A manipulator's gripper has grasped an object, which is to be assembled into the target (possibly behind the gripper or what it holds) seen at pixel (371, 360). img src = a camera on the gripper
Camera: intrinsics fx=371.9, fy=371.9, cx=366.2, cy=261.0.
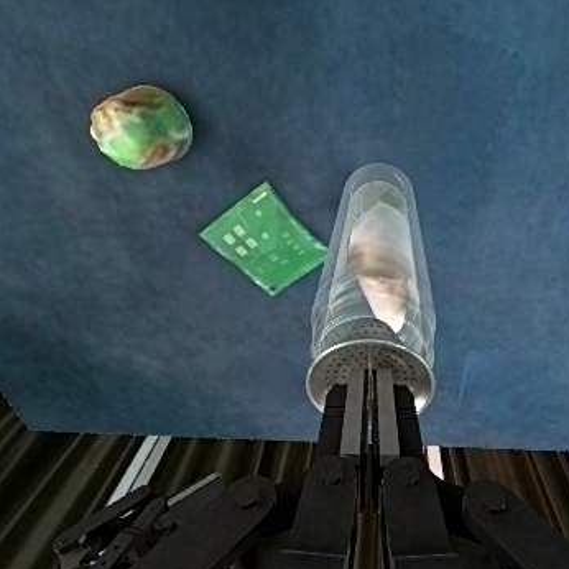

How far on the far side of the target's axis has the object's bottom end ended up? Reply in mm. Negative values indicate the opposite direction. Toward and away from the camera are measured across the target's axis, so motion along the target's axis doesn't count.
-15.6
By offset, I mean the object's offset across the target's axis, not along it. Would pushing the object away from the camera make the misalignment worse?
No
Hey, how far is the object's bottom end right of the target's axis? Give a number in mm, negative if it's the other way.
-0.7
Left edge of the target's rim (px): (317, 357)
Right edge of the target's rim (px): (426, 363)
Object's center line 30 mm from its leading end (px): (370, 395)
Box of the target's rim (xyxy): [317, 318, 427, 397]
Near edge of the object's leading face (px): (371, 317)
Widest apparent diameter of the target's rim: 110 px
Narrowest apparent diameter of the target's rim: 79 px
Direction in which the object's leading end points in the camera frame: [0.02, -0.51, 0.86]
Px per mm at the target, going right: 2.2
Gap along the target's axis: 1.8 mm
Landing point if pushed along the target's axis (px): (371, 334)
